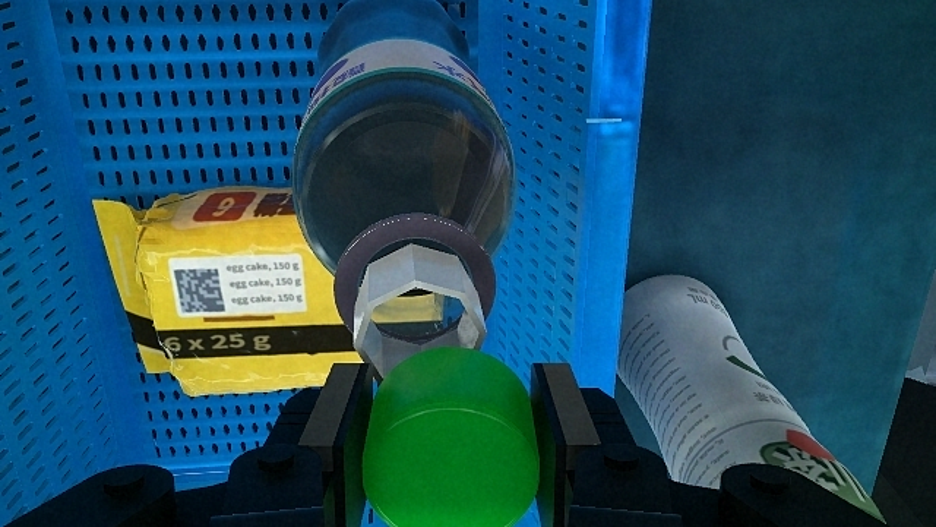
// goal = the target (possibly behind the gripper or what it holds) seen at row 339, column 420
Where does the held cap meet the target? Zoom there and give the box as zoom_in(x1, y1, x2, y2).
zoom_in(260, 147, 640, 527)
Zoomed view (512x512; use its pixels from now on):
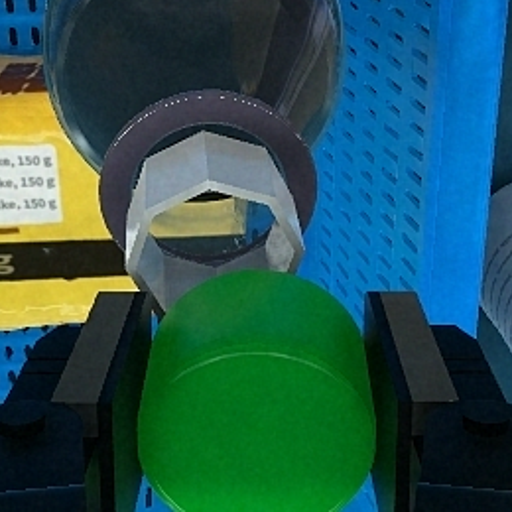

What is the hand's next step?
Swing the held cap's rear end 5° to the right and 5° further from the camera, pivoting on its leading end. Move the held cap 4.2 mm to the left and 14.1 mm nearer to the camera. Then slide it straight on.

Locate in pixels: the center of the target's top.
(215, 260)

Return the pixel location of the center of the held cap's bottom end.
(258, 366)

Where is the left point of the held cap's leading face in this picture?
(150, 375)

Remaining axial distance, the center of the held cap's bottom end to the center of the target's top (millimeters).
6.8 mm

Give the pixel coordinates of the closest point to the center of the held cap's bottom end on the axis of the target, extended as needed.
(218, 286)

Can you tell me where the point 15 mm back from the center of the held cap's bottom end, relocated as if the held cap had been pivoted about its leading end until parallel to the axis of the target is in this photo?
(267, 437)

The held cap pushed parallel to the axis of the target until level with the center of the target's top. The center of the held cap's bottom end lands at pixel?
(254, 338)

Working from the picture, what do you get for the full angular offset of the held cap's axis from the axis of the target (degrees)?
7°
